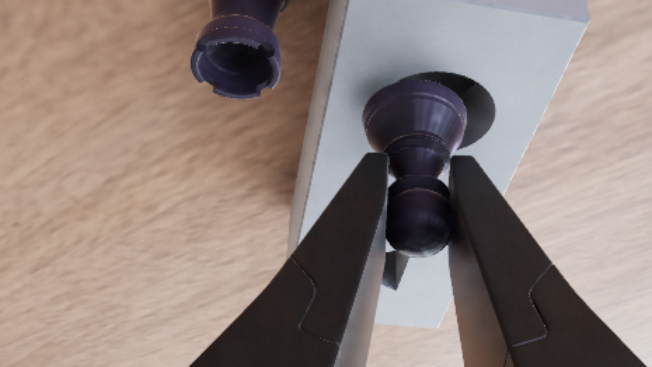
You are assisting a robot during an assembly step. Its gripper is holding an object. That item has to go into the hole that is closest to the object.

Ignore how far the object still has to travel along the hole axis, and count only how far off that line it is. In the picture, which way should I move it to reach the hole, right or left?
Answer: right
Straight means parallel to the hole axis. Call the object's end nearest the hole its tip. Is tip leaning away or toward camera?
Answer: away
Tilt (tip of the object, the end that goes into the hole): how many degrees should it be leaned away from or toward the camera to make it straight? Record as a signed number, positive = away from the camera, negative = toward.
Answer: -4°
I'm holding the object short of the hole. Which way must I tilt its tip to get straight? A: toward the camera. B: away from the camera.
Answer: A
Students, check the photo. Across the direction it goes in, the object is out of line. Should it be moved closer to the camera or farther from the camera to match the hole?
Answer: Farther
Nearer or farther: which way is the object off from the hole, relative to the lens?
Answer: Nearer
